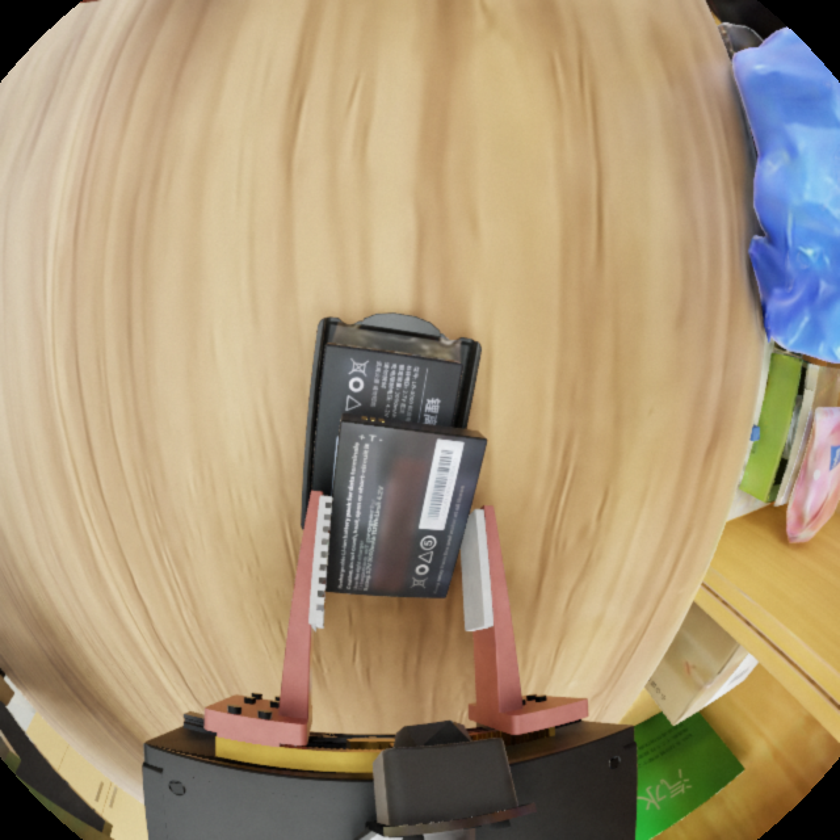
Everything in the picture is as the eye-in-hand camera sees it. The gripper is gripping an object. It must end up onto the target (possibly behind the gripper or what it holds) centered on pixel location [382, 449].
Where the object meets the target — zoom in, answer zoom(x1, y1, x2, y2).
zoom(150, 190, 590, 630)
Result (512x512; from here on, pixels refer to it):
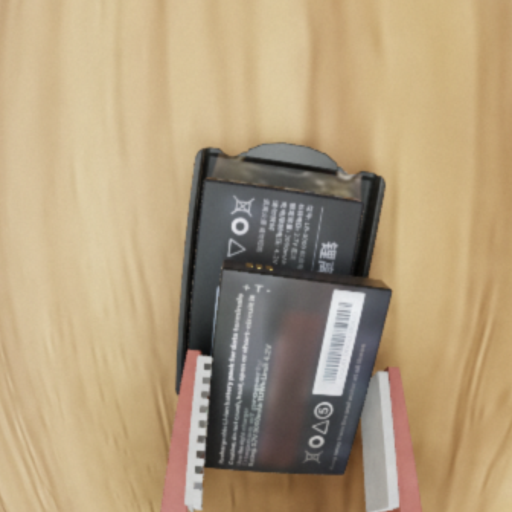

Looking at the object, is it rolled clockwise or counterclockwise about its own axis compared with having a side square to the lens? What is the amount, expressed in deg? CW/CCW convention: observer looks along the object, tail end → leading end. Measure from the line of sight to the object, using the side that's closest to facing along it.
clockwise, 19°

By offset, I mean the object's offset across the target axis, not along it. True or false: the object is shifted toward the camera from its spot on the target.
False

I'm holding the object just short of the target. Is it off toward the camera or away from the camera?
It's off away from the camera.
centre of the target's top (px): (270, 301)
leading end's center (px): (287, 372)
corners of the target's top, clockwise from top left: (202, 177), (367, 201), (327, 401), (184, 390)
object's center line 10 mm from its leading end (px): (290, 388)
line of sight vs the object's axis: 30°
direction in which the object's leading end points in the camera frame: [-0.16, -0.26, 0.95]
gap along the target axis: 4.4 mm
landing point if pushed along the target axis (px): (285, 366)
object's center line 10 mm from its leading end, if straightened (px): (291, 388)
